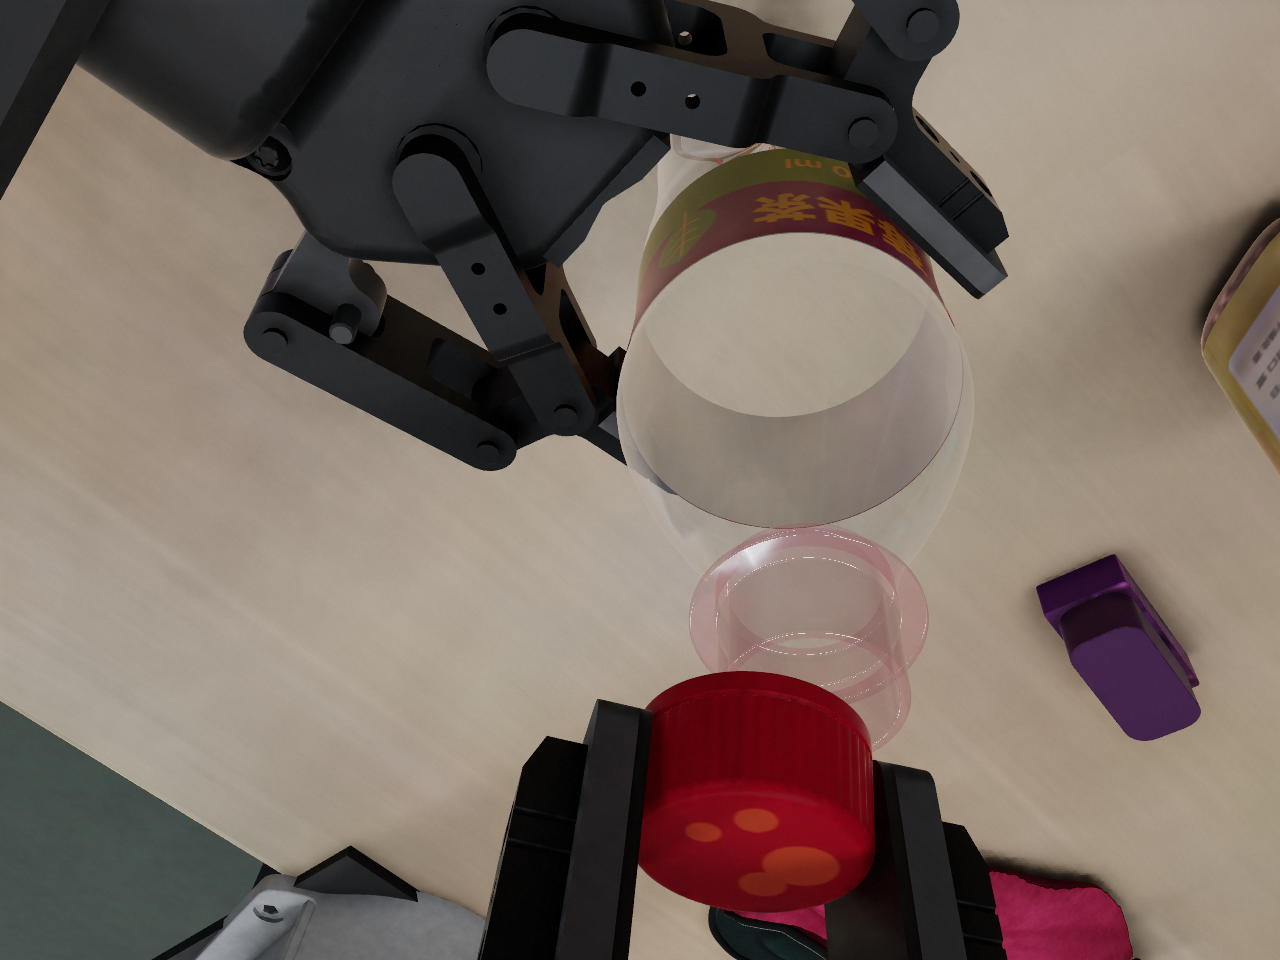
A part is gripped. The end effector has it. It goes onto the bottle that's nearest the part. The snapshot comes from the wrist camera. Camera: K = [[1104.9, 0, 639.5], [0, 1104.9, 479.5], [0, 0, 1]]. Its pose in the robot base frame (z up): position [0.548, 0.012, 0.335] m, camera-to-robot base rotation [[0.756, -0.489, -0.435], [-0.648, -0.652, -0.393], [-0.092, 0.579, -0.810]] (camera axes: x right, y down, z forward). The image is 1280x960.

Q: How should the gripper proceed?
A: Tilt the part's rear end 7° nearer to the camera, pivoting on its leading end. Shift the part 7.7 mm to the right and 1.5 mm nearer to the camera. Then guide it straight on.

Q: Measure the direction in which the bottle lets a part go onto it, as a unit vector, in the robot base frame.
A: [0.00, 0.00, -1.00]

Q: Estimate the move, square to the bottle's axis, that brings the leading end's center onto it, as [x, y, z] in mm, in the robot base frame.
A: [7.1, -3.3, 0.0]

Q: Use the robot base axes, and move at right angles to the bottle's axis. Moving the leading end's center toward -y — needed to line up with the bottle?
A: yes
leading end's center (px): (752, 742)
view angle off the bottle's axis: 47°
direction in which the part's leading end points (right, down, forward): [0.11, -0.67, 0.73]
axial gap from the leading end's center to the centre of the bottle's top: 5.3 mm
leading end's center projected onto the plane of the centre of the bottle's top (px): (752, 711)
